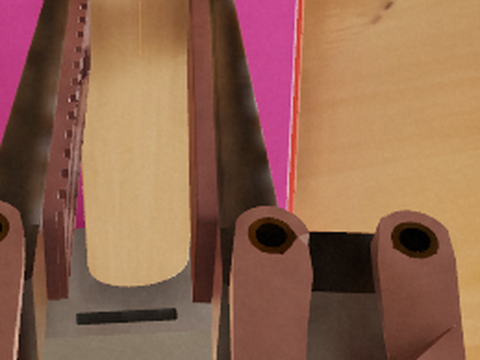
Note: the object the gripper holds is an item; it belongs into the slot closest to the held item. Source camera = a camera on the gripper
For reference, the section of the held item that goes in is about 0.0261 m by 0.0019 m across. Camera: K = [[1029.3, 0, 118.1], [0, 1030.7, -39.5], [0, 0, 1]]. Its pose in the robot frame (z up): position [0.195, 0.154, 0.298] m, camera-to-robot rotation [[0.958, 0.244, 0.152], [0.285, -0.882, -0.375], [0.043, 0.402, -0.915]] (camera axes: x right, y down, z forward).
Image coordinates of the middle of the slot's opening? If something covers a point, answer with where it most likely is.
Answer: x=126, y=316
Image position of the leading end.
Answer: x=137, y=283
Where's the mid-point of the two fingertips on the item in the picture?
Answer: x=139, y=28
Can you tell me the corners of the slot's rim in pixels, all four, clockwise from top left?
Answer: x=75, y=313, x=176, y=308, x=177, y=320, x=76, y=325
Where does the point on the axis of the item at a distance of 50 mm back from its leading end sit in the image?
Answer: x=140, y=182
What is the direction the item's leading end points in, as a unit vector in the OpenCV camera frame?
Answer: [0.00, 0.69, 0.72]
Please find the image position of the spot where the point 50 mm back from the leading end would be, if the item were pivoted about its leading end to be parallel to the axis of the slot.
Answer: x=139, y=168
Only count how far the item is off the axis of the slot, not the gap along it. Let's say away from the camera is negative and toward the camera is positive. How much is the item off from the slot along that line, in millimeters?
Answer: -1.8 mm
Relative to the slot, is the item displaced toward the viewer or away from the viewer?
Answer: Away from the viewer
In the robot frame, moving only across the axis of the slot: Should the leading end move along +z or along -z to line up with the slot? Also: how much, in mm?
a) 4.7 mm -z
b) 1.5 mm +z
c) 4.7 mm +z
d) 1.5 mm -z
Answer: b
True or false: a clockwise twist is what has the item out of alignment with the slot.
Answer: False
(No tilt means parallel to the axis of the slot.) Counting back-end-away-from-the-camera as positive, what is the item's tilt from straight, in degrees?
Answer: -4 degrees
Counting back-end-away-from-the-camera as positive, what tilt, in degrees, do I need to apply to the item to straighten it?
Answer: 4 degrees
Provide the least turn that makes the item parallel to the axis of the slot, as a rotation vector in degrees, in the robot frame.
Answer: [-4, -1, 0]
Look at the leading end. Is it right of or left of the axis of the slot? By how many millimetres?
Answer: Right, 3.0 mm
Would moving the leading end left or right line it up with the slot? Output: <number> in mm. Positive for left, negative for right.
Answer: +3.0
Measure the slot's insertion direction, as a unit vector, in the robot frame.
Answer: [0.29, -0.91, -0.31]
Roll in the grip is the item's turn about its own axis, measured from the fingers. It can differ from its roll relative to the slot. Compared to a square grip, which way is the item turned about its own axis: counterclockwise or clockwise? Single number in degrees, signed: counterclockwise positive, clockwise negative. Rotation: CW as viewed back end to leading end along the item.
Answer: +8
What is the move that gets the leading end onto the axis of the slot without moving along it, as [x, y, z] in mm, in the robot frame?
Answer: [-2.8, -1.4, 1.5]
